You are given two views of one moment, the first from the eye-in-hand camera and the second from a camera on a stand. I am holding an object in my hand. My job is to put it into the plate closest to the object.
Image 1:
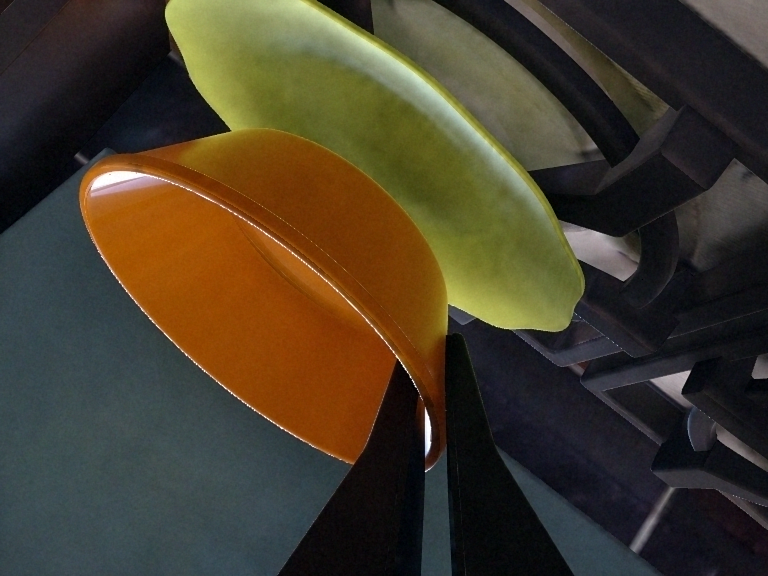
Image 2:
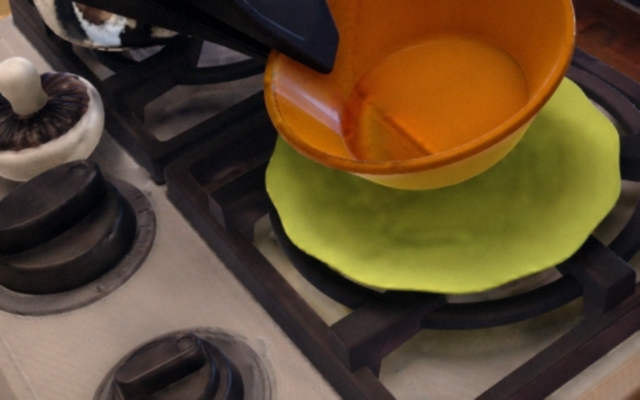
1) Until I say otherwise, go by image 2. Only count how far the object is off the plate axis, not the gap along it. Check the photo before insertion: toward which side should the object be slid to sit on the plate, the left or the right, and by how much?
The right, 4 mm
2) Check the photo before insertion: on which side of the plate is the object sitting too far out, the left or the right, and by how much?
The left, 4 mm
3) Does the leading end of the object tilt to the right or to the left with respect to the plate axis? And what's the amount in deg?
9° right
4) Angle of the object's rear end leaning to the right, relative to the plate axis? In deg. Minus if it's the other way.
-9
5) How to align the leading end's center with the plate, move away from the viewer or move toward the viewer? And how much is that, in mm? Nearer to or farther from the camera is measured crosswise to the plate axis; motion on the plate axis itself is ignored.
1 mm toward
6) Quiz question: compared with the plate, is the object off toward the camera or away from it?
Away from it
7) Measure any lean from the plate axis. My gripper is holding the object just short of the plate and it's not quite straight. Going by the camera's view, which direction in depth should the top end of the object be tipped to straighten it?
Away from the camera
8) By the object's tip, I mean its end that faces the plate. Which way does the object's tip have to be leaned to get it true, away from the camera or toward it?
Toward
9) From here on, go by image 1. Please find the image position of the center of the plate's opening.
(363, 173)
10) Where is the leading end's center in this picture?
(333, 233)
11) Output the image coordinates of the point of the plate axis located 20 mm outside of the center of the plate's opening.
(303, 247)
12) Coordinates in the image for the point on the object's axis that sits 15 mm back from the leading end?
(288, 288)
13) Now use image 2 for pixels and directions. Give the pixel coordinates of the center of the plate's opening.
(452, 153)
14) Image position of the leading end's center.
(434, 112)
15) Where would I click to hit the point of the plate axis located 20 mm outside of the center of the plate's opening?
(448, 98)
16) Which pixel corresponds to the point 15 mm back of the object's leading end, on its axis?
(422, 74)
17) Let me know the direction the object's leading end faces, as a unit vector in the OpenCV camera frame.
[0.30, 0.60, 0.74]
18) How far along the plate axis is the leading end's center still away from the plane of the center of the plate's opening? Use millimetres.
15 mm
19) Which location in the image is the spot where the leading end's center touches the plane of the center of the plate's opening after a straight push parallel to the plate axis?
(438, 152)
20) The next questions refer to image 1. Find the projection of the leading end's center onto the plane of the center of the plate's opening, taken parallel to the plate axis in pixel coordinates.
(377, 178)
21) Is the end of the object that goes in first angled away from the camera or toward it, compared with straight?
away
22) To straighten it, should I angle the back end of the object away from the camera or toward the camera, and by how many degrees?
Away from the camera, 11 degrees
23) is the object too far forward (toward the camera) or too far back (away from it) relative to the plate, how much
too far forward, 3 mm
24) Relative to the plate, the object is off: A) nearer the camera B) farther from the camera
A
